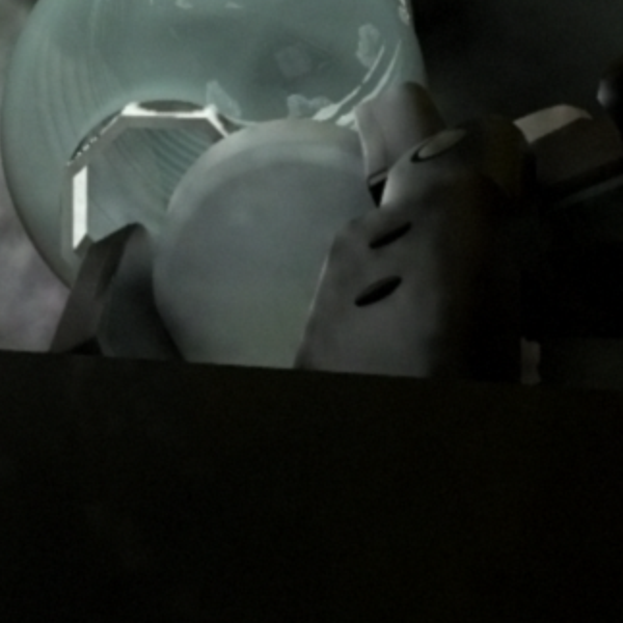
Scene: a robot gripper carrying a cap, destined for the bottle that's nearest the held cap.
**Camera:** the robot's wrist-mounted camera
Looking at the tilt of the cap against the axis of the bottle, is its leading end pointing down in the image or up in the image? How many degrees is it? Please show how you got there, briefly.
Leading end at (298, 252)
10 mm back along its center line: (298, 282)
If it were straight, that would be at (295, 278)
The difference has a component of 4.3 px down in the image
At about 9.76 px/mm, that's 4.3 / 9.76 = 0.4 mm
Its tail end leans asin(0.4 / 10) = 2° that way, so its leading end points up in the image
So: Up, 2°

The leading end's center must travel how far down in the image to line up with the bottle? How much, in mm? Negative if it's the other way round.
-2.1

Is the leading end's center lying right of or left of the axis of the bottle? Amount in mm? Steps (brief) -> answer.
Leading end at (298, 252), bottle at (163, 218)
Gap along the axis ≈ 4.0 mm
Pushed straight on, it lands at (299, 243)
Its miss has a component of 136.4 px right
Scale that way ≈ 9.08 px/mm
Offset = 136.4 / 9.08 = 15.0 mm
So: Right, 15.0 mm
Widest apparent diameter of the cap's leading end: 279 px
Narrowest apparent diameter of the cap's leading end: 266 px
